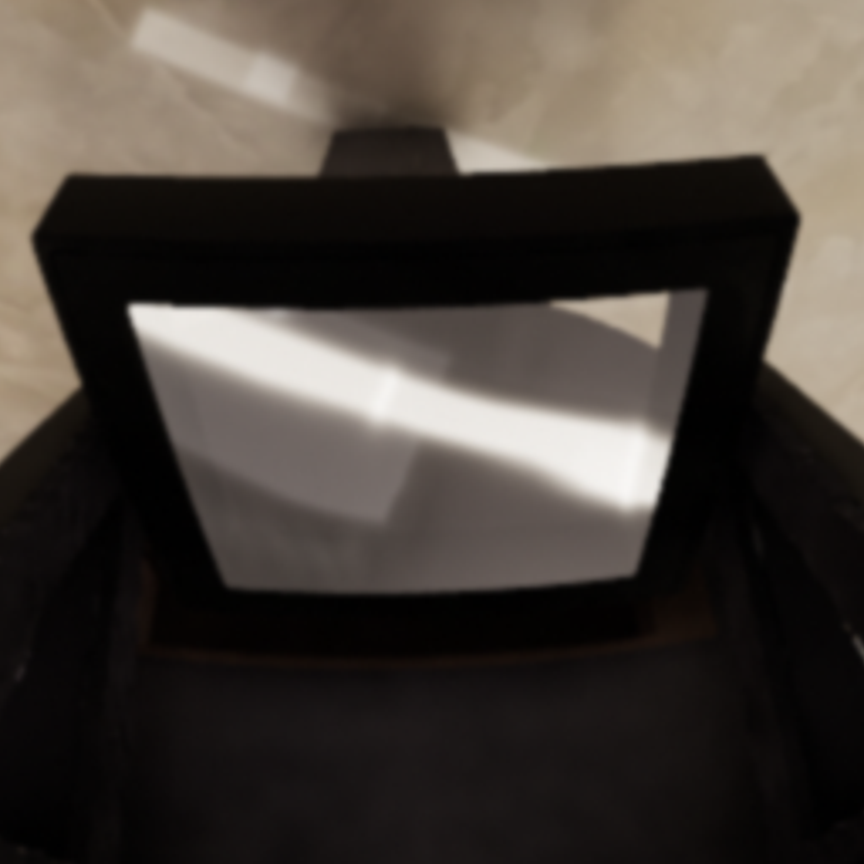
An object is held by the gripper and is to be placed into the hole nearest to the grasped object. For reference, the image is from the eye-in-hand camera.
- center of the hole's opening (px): (385, 608)
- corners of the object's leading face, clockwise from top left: (192, 550), (667, 536), (682, 595), (181, 610)
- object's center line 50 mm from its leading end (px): (420, 357)
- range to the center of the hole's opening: 13.4 cm
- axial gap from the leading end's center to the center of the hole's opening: 3.1 mm
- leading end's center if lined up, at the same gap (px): (384, 600)
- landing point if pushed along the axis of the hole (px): (431, 595)
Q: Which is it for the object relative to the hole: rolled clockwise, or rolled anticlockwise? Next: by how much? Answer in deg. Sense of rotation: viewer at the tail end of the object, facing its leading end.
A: 0 degrees
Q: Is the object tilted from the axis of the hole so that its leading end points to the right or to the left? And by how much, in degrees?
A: left, 1 degree
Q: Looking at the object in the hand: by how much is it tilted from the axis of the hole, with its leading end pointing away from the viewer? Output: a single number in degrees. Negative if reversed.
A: -5
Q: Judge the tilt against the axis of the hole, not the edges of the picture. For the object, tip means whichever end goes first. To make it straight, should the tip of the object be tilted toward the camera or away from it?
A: The tip should be tilted 5° away from the camera.
